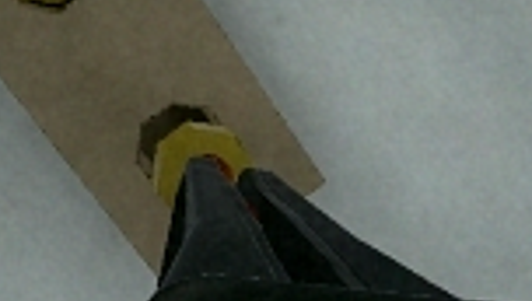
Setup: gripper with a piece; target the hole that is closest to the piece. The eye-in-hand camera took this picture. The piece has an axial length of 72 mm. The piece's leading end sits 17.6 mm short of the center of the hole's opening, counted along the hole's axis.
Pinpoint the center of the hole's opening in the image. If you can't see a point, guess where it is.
[184, 149]

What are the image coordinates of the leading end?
[188, 154]

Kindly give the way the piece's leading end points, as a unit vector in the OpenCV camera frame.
[-0.20, -0.20, 0.96]

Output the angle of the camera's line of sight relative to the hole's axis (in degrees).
11.9

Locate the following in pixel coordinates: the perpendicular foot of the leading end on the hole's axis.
[191, 161]

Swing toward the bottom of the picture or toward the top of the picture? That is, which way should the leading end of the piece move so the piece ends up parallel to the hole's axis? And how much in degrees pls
Hard to tell from this view: probably between 38.0° up and 31.0° down. A closer look or another angle would help.

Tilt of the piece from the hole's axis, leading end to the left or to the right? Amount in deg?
Unclear from this view: probably between 29.0° left and 40.0° right. A closer look or another angle would help.
